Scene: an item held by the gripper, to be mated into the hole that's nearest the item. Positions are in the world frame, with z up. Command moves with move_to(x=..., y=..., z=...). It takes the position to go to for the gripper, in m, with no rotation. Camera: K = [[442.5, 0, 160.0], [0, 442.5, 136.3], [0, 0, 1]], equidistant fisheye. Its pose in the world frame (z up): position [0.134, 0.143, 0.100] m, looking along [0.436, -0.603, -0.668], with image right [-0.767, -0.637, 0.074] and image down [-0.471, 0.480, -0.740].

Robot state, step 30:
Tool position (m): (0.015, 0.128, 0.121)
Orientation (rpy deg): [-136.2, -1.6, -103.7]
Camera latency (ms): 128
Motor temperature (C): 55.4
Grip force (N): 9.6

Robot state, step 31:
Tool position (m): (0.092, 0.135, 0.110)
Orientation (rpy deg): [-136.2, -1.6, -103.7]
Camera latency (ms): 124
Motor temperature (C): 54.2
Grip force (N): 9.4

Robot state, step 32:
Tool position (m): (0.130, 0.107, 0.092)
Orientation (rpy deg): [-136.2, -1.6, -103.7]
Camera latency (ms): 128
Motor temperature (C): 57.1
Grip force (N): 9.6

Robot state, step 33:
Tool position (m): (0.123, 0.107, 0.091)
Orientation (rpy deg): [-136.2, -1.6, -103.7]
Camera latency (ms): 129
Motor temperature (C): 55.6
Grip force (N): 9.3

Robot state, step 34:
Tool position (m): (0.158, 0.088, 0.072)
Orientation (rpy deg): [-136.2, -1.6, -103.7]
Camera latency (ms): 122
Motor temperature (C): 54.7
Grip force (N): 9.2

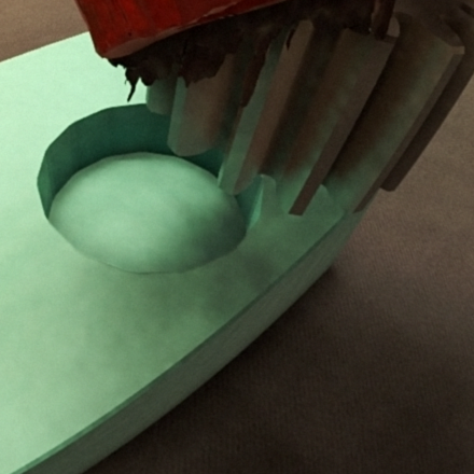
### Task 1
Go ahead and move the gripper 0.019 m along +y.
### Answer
move_to(x=0.158, y=0.107, z=0.072)

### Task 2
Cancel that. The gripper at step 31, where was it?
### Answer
(0.092, 0.135, 0.110)
